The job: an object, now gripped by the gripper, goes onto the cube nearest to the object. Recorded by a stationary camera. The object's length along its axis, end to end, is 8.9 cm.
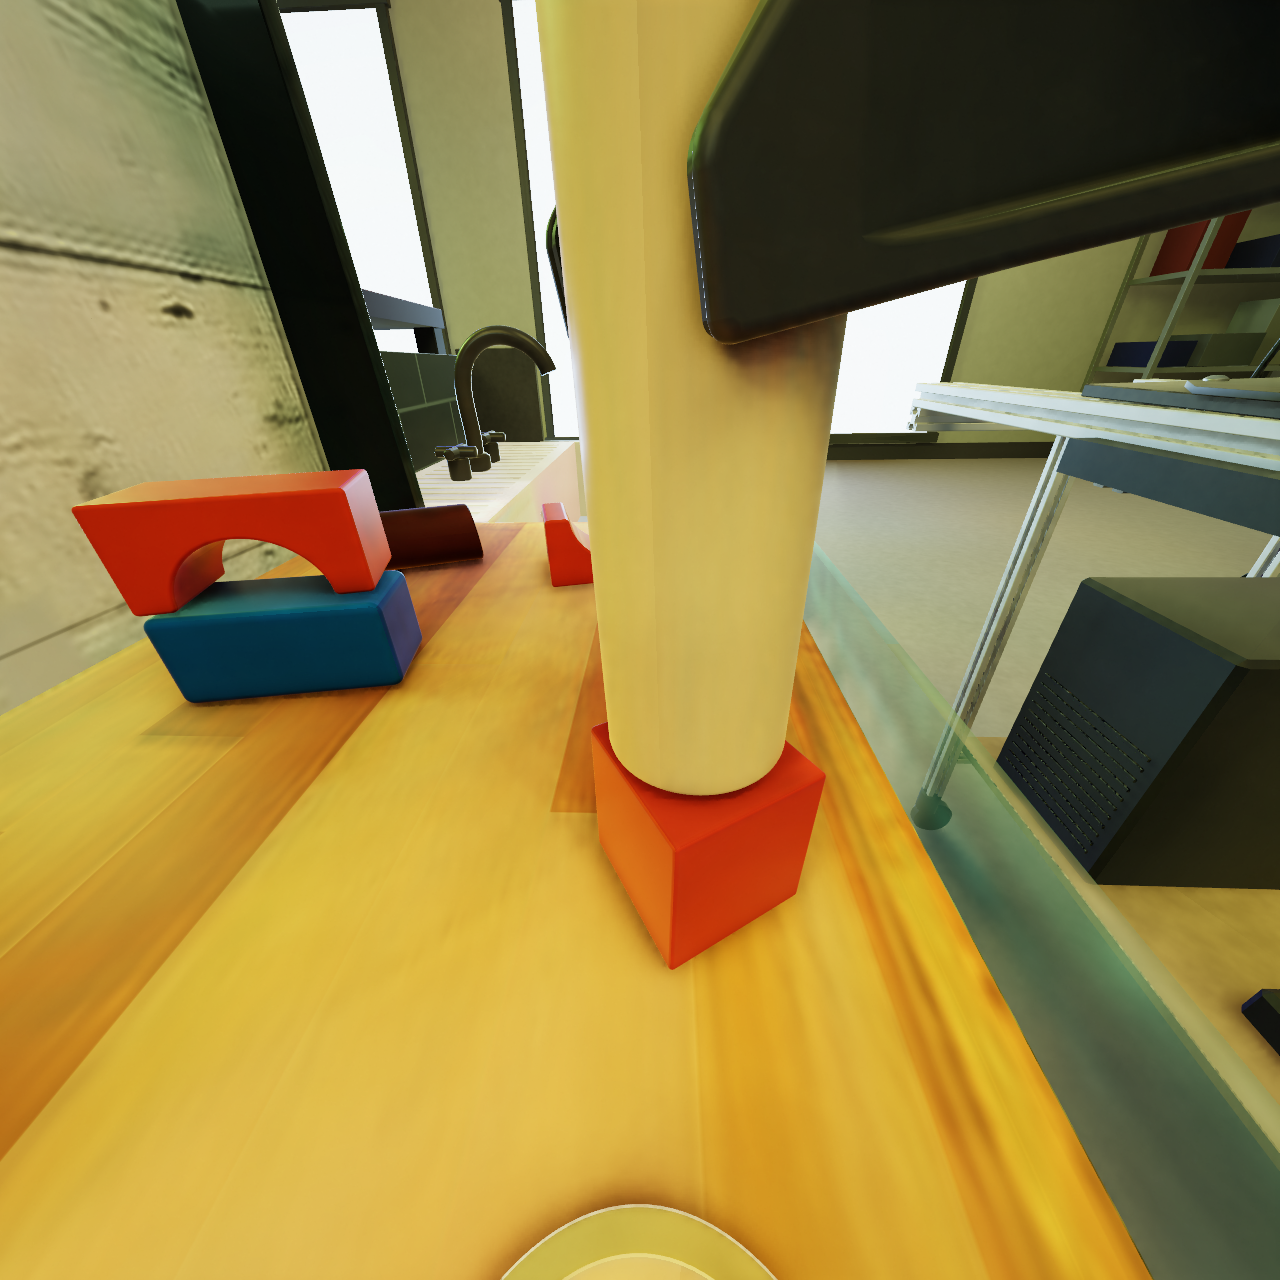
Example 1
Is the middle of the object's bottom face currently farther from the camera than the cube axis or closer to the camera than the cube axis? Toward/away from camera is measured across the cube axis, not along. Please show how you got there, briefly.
Leading end at [695, 730], cube at [701, 748]
Gap along the axis ≈ 2.0 mm
Pushed straight on, it lands at [694, 739]
Its miss has a component of 8.1 px farther from the camera
Scale that way ≈ 4.07 px/mm
Offset = 8.1 / 4.07 = 2.0 mm
Answer: farther
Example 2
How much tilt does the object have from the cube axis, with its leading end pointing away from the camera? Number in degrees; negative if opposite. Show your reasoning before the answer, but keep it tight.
If it were straight, the object would be seen about 49° from end-on
It's seen about 48° from end-on
Its top leans 49 - 48 = 1° closer to the camera, so its leading end points farther from the camera
Answer: 1
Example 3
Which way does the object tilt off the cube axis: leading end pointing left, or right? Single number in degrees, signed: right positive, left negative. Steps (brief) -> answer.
Leading end at [695, 730]
50 mm back along its center line: [702, 399]
If it were straight, that would be at [712, 398]
The difference has a component of 10.0 px left
At about 8.73 px/mm, that's 10.0 / 8.73 = 1.1 mm
Its top leans asin(1.1 / 50) = 1° that way, so its leading end points right
Answer: 1
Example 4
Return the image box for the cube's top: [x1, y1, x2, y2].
[588, 680, 830, 851]
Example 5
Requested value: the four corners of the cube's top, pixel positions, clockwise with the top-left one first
[588, 726], [718, 680], [830, 773], [675, 851]
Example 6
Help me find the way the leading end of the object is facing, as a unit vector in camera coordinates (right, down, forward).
[0.04, 0.86, 0.52]
